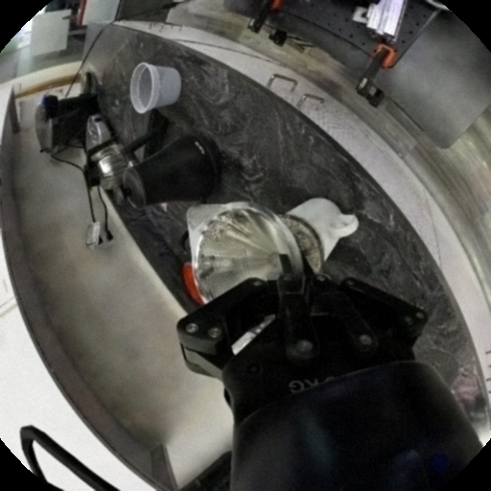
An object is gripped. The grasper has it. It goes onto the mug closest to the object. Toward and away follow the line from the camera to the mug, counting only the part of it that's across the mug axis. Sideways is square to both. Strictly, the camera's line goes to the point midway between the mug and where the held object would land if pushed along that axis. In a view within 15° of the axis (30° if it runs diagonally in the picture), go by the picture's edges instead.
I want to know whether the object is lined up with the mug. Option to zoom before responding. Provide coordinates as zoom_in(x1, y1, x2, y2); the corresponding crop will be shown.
zoom_in(210, 200, 370, 360)
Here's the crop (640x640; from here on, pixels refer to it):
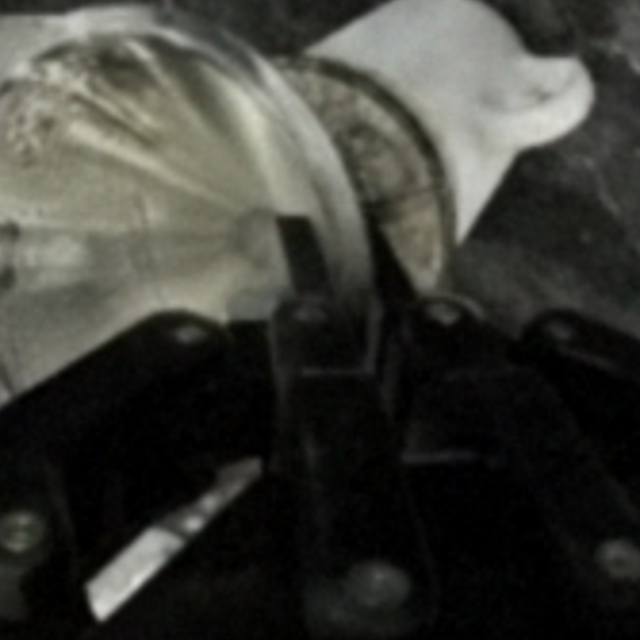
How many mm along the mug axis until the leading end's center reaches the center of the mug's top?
34.3 mm
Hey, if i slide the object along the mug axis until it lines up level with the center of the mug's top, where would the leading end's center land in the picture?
(340, 179)
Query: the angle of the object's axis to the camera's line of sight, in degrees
24.7°
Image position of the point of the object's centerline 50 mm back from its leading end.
(194, 256)
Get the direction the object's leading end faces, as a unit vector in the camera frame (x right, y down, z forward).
[0.55, -0.05, 0.83]
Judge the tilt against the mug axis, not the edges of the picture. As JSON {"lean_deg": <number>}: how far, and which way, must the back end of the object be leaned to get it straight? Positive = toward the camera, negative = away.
{"lean_deg": -23.8}
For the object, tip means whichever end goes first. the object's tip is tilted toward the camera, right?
no
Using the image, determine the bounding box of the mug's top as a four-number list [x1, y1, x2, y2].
[237, 58, 463, 291]
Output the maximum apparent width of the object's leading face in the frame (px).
354 px
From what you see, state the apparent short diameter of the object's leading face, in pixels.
320 px
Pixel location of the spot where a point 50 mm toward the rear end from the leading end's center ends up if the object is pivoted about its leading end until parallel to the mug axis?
(174, 333)
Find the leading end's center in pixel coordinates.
(282, 233)
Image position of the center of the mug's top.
(344, 181)
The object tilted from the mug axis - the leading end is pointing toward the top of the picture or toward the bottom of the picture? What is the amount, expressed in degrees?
down, 11.4°
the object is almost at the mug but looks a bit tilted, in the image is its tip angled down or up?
its tip is angled down.
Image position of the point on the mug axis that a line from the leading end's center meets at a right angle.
(286, 235)
